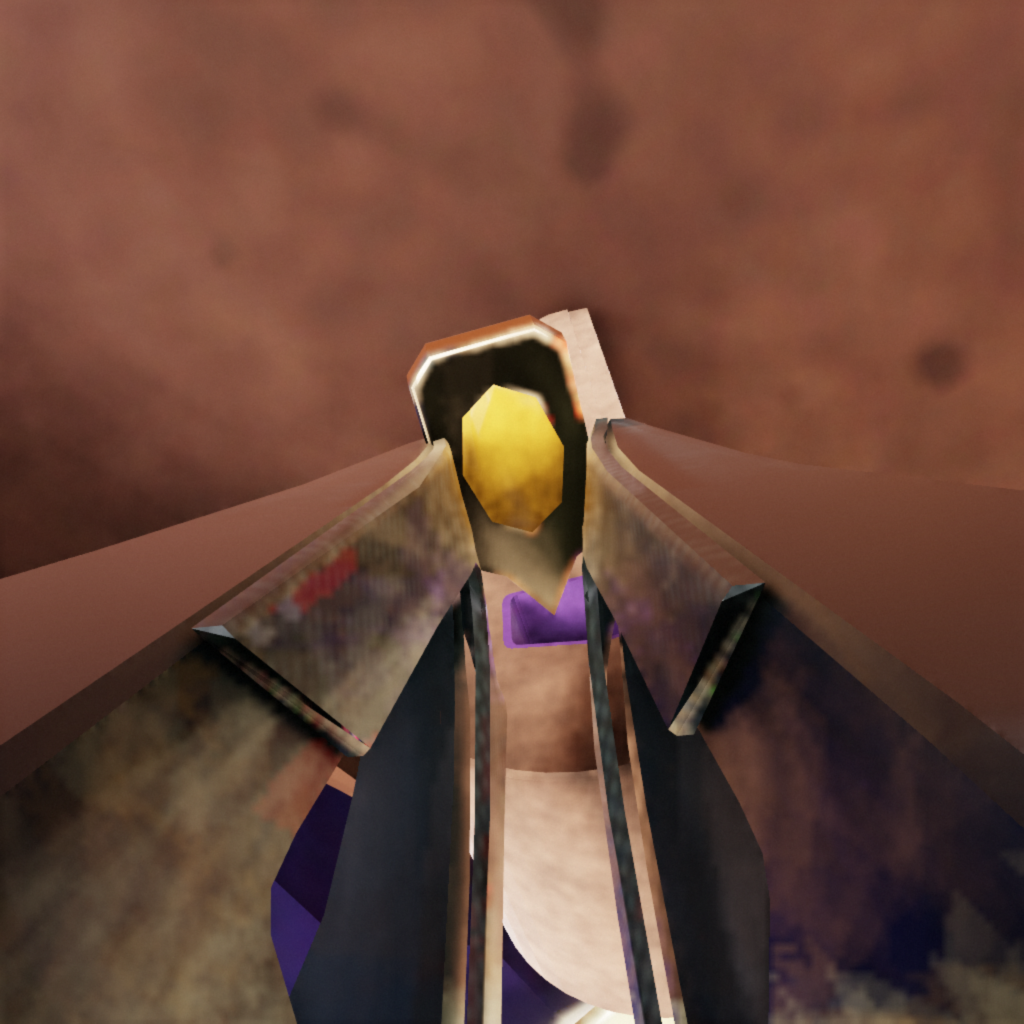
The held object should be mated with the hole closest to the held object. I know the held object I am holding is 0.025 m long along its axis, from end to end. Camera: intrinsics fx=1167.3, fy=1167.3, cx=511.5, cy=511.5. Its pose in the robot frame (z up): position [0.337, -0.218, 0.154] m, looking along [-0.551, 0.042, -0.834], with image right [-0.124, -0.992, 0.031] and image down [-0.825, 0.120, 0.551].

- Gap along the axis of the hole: 8 mm

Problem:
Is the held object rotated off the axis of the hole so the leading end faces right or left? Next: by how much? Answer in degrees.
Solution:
Left, 4 degrees

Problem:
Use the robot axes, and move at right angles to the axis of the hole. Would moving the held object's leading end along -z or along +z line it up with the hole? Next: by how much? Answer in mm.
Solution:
-z, 9 mm

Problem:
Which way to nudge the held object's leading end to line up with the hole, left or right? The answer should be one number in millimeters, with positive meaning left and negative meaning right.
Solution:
-4

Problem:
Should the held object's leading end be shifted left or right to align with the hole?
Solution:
Right

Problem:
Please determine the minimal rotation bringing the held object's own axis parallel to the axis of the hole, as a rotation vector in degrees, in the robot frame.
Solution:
[1, -4, 3]
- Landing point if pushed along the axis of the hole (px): (576, 677)

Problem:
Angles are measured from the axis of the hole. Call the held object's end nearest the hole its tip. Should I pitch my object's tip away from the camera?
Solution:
Yes.

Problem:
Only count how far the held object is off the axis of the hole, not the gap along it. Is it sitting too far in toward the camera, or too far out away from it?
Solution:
Too far in toward the camera

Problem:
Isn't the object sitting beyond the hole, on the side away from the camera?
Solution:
No
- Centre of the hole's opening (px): (602, 604)
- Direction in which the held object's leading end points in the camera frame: [0.22, 0.84, 0.49]
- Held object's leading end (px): (551, 608)
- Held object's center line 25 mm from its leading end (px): (481, 333)

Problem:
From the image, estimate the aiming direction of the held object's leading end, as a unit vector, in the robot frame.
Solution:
[-0.99, -0.10, 0.07]
